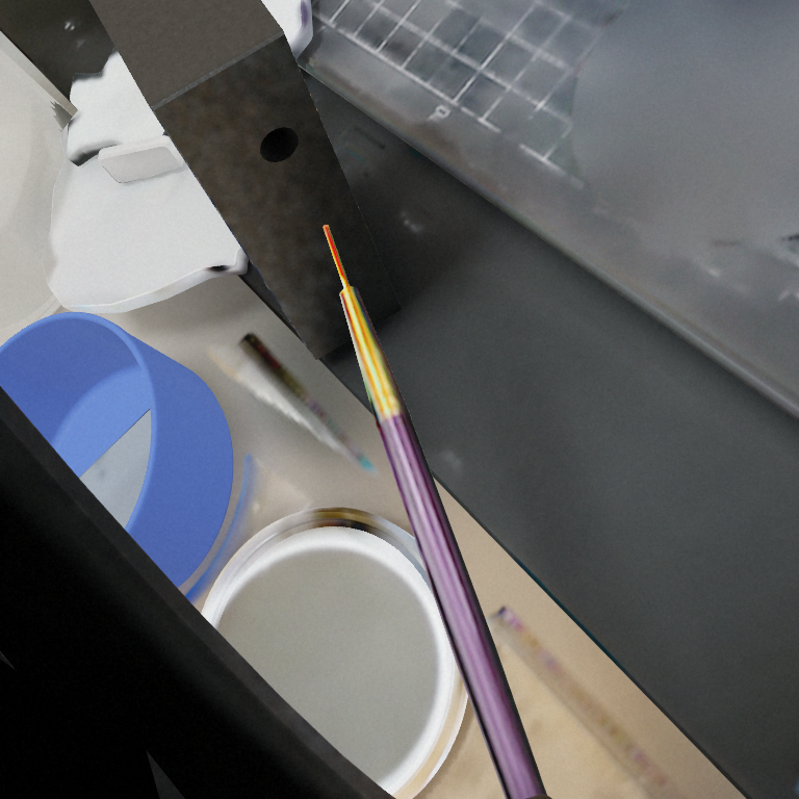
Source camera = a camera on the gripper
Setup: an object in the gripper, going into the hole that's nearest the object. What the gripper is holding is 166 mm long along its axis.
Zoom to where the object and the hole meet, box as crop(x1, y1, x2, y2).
crop(150, 60, 520, 430)
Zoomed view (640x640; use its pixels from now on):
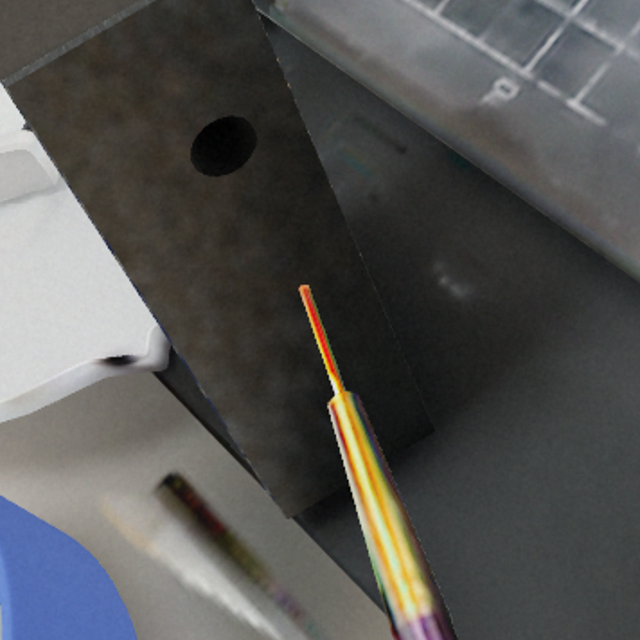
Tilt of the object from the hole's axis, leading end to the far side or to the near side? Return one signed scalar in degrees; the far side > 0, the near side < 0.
-8
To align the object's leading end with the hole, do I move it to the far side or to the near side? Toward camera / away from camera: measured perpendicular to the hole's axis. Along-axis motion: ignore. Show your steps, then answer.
Leading end at [303, 287], hole at [223, 146]
Gap along the axis ≈ 13.8 mm
Pushed straight in, it lands at [247, 200]
Its miss has a component of 57.9 px to the far side
Scale that way ≈ 7.29 px/mm
Offset = 57.9 / 7.29 = 7.9 mm
Answer: Near side
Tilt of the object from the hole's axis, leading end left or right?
Right
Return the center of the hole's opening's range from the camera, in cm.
16.1 cm
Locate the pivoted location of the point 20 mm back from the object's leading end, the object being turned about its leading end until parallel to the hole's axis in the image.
[395, 427]
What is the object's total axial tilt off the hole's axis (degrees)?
15
